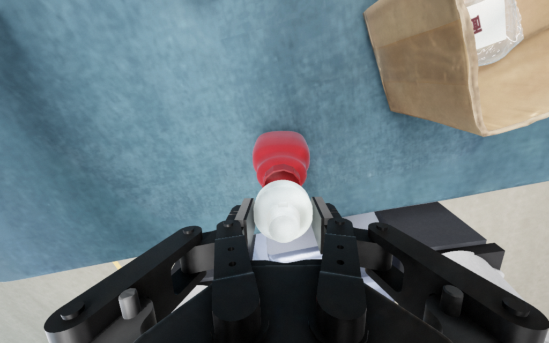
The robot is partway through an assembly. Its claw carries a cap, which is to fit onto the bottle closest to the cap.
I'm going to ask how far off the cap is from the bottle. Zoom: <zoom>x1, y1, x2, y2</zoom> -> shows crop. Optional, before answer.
<zoom>230, 140, 350, 260</zoom>
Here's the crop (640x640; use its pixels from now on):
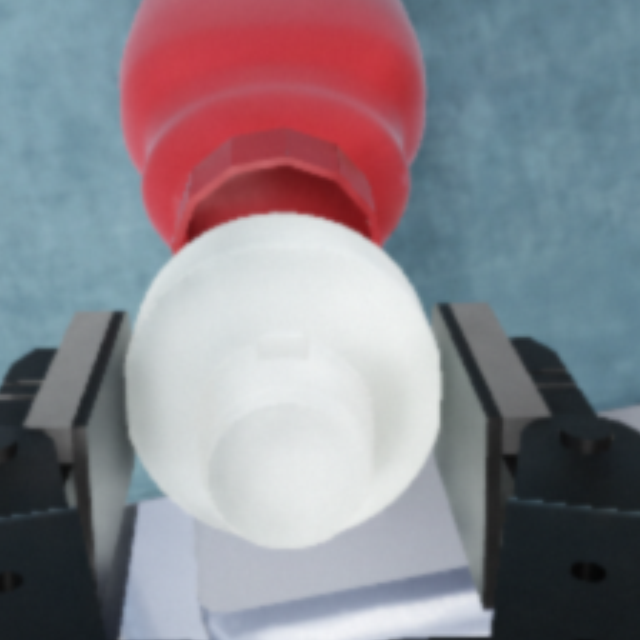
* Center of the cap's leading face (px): (280, 354)
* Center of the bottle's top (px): (278, 254)
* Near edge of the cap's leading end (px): (275, 211)
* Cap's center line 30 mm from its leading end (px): (285, 453)
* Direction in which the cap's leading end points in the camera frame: [0.02, -0.23, 0.97]
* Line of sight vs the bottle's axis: 27.5°
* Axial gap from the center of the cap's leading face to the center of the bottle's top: 34.2 mm
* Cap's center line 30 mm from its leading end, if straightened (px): (285, 493)
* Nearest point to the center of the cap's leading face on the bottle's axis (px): (282, 366)
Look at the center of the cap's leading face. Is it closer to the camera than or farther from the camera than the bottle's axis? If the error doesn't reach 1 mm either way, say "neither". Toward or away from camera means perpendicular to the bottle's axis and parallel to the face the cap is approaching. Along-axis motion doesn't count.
Closer
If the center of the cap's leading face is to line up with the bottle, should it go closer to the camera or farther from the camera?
Farther
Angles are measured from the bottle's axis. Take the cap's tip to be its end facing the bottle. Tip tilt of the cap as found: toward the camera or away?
As found, the tip is tilted 10.2° away from the camera.
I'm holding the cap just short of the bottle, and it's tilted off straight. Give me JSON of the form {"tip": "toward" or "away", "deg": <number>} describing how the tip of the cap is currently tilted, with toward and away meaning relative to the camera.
{"tip": "away", "deg": 10.2}
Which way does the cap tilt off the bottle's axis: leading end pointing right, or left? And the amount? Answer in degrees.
Left, 0.4°
